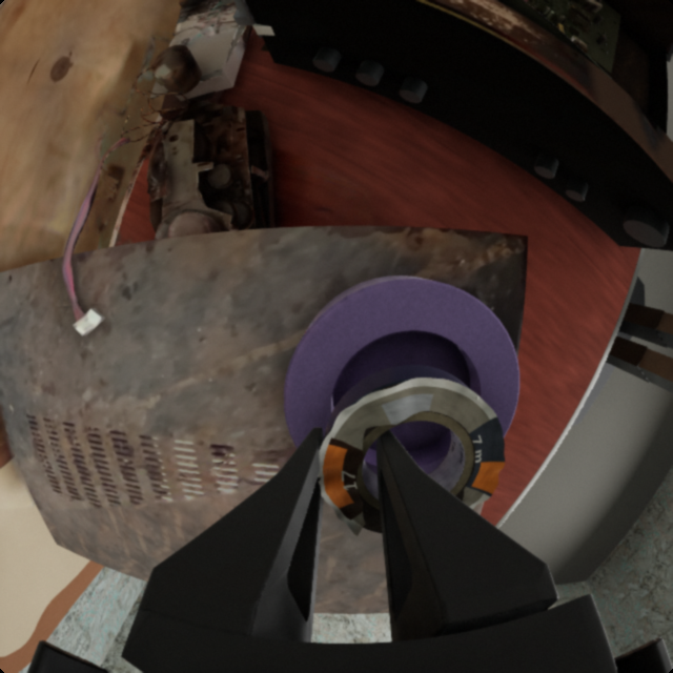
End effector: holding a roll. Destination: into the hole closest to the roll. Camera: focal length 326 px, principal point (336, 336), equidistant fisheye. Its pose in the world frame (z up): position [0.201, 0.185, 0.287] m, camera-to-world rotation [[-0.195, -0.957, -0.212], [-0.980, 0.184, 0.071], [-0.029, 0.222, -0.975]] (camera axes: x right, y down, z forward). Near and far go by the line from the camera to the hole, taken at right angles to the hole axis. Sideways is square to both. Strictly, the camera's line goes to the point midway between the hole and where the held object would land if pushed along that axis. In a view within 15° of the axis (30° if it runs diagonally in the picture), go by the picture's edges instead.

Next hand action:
Tilt the roll's rear end 4° away from the camera, pivoting on its leading end. Move the roll 6 mm right and 6 mm toward the camera. Then push it straight in.

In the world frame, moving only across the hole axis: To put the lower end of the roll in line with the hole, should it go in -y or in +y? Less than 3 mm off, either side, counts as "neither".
-y

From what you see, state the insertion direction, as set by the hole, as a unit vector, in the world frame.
[0.00, 0.00, -1.00]

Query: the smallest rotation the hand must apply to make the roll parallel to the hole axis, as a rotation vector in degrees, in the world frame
[0, -4, 0]
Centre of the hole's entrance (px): (408, 406)
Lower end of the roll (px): (406, 443)
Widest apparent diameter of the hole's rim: 153 px
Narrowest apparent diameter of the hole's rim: 135 px
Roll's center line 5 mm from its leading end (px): (408, 450)
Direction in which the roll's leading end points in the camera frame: [0.05, -0.15, 0.99]
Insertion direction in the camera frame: [0.03, -0.22, 0.97]
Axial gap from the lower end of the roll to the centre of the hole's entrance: 16 mm
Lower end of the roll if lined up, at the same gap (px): (416, 424)
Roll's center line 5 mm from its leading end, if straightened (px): (409, 451)
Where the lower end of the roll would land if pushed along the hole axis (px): (400, 424)
